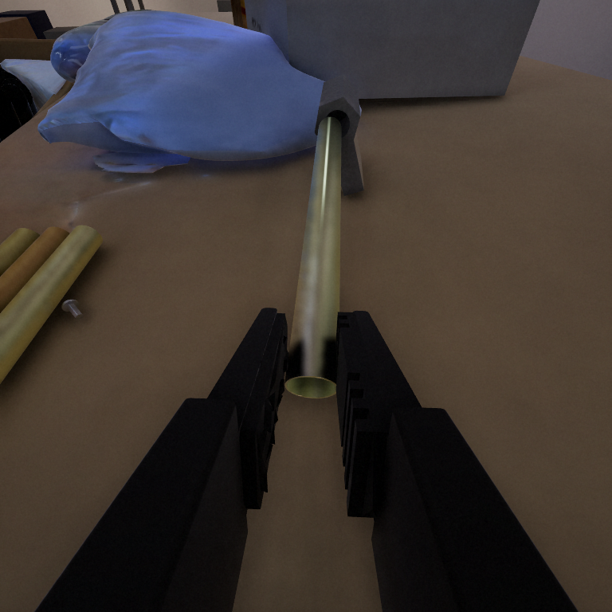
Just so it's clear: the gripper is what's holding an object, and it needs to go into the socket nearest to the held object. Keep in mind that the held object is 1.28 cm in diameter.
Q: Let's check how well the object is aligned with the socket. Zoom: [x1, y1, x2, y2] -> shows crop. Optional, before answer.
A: [300, 90, 400, 190]
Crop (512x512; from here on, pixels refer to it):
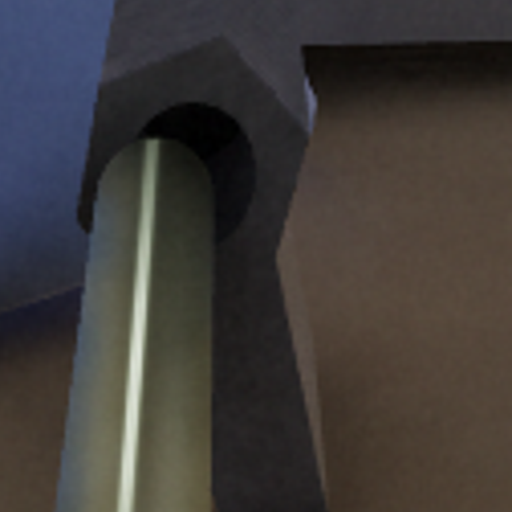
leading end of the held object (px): [154, 204]
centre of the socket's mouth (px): [189, 180]
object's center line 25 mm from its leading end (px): [147, 308]
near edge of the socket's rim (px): [195, 102]
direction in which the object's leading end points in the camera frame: [0.08, -0.78, 0.62]
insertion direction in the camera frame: [0.09, -0.75, 0.66]
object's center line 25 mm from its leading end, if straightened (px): [145, 294]
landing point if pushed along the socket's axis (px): [155, 196]

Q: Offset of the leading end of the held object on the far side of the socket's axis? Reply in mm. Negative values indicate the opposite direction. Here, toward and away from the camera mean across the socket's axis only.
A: 1.7

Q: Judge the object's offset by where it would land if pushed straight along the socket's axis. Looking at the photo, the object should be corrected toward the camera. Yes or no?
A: Yes

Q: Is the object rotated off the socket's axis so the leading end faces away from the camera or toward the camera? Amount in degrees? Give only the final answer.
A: 3° toward

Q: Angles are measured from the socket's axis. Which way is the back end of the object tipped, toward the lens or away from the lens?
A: Away from the lens
